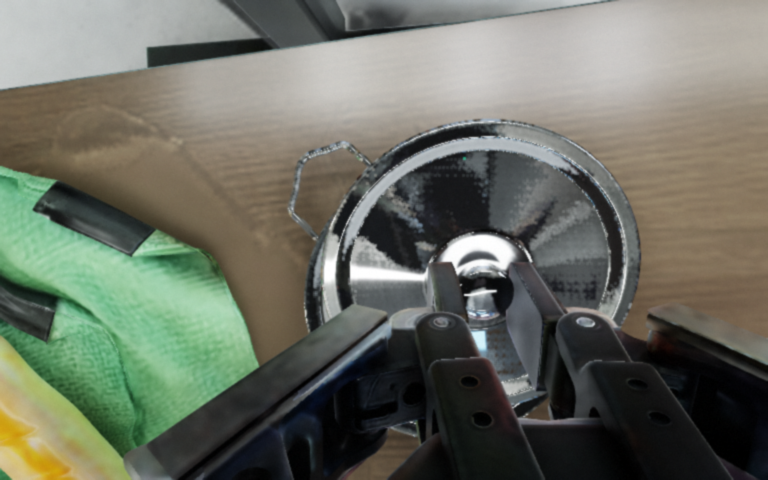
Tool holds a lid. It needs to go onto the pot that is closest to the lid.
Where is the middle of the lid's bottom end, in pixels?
[478, 276]

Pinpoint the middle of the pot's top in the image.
[440, 301]

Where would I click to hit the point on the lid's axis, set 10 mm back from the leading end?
[483, 291]

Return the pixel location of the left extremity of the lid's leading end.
[321, 281]

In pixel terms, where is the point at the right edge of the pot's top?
[587, 303]

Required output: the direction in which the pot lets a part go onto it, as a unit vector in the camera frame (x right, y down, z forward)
[0.11, -0.03, 0.99]

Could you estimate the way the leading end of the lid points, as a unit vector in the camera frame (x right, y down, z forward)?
[0.01, -0.36, 0.93]

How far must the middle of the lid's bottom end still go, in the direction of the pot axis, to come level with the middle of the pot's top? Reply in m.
Unclear from nearly end-on: roughly 0.004 to 0.024 m. A look from the side would help.

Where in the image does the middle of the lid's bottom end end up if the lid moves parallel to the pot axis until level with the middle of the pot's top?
[474, 271]

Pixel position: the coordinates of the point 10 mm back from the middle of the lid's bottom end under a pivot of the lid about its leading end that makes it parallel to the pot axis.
[480, 280]

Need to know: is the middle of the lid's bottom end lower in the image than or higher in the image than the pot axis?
higher

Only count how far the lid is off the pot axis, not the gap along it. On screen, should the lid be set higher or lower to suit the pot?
lower

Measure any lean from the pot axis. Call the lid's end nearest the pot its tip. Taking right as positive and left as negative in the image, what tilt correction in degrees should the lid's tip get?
6°

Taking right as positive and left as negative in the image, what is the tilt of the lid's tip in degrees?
-6°

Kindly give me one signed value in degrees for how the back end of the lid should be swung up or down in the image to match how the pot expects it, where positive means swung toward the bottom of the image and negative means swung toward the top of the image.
-20°

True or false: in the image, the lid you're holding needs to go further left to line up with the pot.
True
